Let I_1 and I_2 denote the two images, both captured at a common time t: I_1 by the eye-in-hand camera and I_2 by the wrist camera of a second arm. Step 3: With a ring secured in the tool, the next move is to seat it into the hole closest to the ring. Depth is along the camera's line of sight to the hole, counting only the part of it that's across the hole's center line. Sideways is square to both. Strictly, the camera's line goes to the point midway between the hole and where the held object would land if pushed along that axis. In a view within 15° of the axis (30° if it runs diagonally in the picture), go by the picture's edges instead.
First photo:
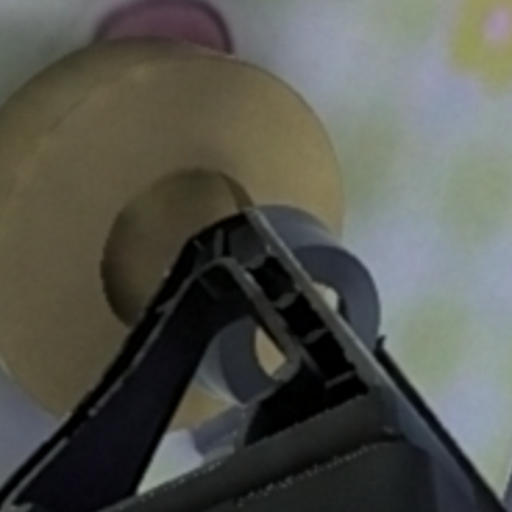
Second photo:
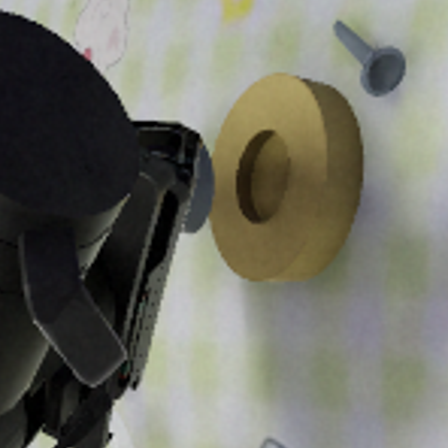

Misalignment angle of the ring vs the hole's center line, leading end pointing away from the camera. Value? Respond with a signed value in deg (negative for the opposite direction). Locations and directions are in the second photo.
-1
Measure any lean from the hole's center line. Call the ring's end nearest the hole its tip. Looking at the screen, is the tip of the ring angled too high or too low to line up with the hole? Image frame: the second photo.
Too high
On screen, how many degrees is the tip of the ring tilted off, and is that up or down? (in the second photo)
7°, up
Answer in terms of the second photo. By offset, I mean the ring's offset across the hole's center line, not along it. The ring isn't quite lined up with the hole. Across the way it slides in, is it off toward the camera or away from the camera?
away
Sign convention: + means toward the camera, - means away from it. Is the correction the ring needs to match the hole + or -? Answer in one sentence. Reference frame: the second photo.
The correction is +.
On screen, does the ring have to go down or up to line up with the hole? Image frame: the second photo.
Up
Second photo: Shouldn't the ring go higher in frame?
Yes
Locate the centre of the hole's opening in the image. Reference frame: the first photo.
(184, 254)
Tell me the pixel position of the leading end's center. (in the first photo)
(260, 303)
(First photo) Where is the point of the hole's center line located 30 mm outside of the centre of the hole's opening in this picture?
(265, 308)
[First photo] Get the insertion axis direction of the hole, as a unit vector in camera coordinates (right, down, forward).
[-0.56, -0.29, 0.78]
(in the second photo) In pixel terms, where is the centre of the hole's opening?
(261, 176)
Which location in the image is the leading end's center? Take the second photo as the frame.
(190, 185)
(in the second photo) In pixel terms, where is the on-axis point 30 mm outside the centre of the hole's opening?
(207, 169)
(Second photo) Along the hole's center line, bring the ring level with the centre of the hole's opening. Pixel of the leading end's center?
(256, 192)
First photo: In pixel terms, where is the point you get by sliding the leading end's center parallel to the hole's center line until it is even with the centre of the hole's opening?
(161, 238)
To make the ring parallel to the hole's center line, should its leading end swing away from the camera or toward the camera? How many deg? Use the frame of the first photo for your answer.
Toward, 7 degrees
